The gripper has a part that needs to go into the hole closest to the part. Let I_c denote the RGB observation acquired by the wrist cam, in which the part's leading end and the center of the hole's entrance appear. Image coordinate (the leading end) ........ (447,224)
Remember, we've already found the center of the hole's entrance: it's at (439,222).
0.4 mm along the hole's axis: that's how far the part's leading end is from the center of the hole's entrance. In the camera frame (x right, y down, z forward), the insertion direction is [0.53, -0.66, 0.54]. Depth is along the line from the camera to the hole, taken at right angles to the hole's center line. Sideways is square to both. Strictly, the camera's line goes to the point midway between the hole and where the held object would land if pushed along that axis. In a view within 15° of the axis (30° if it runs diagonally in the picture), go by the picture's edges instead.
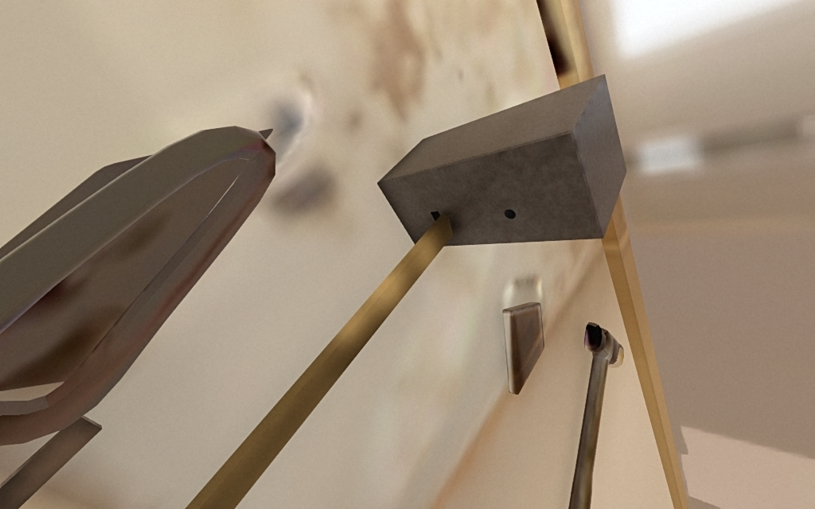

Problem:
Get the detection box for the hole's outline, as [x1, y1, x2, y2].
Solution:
[430, 211, 449, 232]
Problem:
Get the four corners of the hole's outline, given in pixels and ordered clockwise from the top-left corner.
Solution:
(430,212), (437,211), (449,232), (441,232)
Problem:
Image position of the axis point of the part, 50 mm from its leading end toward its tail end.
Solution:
(362,327)
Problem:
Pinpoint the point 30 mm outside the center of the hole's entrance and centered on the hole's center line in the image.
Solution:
(396,278)
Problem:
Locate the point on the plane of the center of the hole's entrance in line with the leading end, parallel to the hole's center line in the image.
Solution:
(447,224)
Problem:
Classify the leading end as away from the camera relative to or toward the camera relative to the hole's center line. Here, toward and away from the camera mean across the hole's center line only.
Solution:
toward
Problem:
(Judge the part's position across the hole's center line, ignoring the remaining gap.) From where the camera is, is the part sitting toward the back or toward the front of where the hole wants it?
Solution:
front
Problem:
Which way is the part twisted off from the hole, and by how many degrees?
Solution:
Clockwise, 16°
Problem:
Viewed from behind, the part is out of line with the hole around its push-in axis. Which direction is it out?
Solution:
Clockwise
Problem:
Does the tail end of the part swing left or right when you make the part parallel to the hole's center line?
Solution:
right
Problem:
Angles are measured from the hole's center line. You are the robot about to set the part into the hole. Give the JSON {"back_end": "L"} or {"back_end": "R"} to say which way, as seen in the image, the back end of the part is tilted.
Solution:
{"back_end": "L"}
